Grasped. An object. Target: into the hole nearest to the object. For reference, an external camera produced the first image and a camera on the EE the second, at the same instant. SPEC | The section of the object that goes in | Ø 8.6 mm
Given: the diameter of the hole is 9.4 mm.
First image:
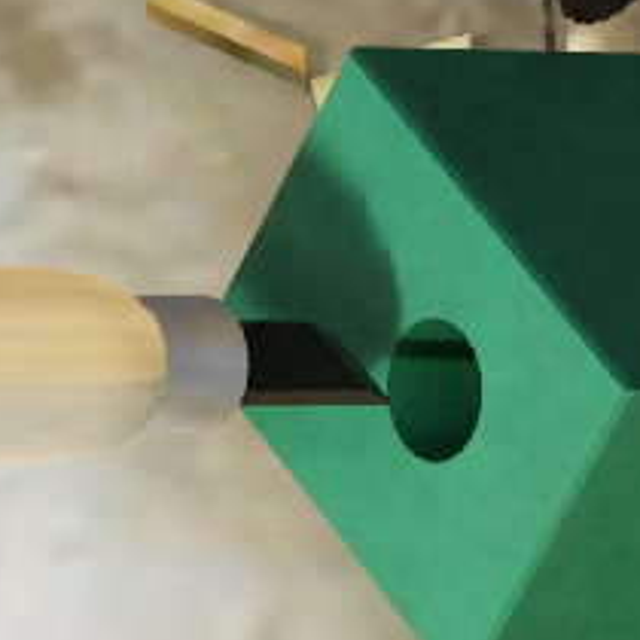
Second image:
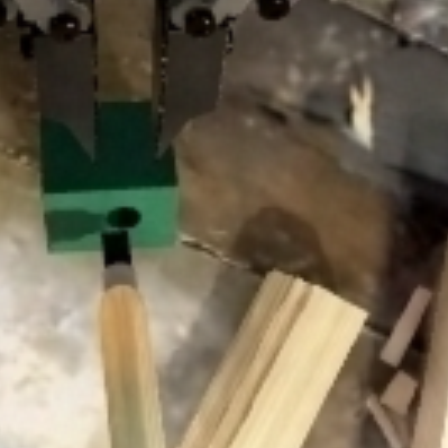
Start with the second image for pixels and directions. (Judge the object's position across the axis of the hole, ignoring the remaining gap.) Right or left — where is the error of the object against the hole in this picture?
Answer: Left
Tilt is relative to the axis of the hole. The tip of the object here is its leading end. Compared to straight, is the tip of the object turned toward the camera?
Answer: No
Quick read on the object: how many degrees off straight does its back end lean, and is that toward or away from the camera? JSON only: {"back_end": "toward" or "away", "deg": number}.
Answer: {"back_end": "toward", "deg": 2}
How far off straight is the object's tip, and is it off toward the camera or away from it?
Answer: 2°, away from the camera
